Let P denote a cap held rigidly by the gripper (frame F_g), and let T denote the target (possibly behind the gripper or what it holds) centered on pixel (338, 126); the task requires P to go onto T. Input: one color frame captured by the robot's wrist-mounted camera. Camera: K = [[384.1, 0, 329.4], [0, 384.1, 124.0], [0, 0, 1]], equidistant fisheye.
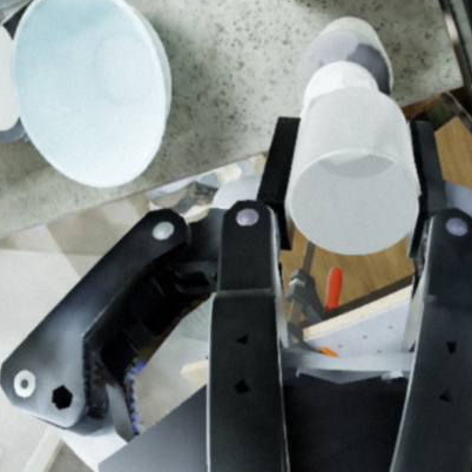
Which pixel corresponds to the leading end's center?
(355,136)
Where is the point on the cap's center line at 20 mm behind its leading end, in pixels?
(354,165)
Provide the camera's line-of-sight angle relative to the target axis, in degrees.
20°
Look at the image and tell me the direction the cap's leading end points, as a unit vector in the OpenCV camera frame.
[0.07, -0.41, 0.91]
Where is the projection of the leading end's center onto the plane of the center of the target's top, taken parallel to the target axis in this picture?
(355,131)
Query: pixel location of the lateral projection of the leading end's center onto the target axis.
(338,130)
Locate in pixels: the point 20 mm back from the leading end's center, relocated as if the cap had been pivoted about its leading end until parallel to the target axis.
(355,161)
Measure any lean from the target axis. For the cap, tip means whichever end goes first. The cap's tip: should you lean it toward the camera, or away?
away
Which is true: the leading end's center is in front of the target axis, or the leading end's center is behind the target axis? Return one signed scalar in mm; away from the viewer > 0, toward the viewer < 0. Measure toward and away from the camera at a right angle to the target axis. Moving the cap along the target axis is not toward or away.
2
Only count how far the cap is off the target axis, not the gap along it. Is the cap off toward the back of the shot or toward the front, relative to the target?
Toward the back
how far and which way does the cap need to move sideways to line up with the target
6 mm left
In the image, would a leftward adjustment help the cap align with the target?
Yes
